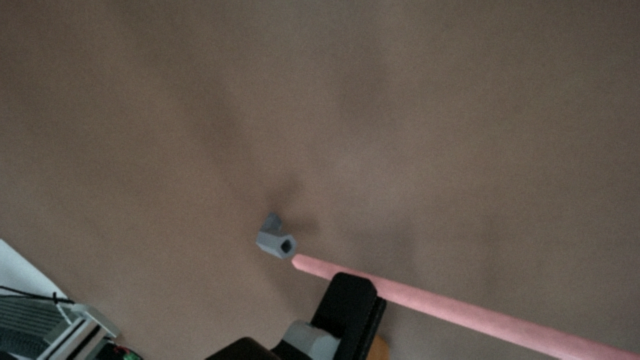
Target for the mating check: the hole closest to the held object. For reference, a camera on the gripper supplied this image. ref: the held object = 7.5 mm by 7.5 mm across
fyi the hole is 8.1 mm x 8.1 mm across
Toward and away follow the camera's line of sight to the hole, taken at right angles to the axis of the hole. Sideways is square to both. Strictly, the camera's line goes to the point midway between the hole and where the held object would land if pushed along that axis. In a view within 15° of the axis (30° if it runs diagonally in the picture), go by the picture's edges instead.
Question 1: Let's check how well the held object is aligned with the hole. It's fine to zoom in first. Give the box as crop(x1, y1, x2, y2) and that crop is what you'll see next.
crop(240, 200, 340, 300)
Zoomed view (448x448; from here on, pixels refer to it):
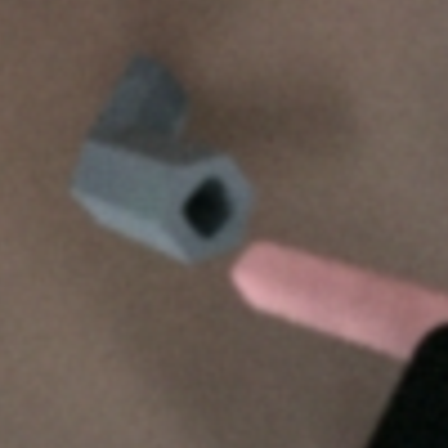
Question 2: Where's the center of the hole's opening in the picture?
(209, 207)
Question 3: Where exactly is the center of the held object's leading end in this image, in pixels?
(249, 270)
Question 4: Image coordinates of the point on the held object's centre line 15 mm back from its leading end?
(320, 292)
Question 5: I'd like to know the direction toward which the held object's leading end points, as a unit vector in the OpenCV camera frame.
[-0.69, 0.03, 0.72]
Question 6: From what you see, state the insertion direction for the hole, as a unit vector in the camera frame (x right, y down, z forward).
[-0.62, 0.02, 0.79]
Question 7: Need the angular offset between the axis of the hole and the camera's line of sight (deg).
33
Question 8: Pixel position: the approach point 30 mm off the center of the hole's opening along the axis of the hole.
(322, 249)
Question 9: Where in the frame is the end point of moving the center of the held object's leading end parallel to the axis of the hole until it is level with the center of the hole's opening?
(184, 242)
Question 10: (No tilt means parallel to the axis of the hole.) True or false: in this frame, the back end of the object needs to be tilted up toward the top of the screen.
False
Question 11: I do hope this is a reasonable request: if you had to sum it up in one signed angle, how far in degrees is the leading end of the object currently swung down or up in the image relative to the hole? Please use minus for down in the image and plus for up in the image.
-3°
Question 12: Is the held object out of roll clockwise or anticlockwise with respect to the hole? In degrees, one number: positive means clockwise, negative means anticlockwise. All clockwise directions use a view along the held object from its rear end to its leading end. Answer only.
3
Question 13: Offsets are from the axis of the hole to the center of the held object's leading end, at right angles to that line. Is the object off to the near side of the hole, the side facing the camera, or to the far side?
near
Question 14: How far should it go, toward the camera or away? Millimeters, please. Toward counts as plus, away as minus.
-2 mm
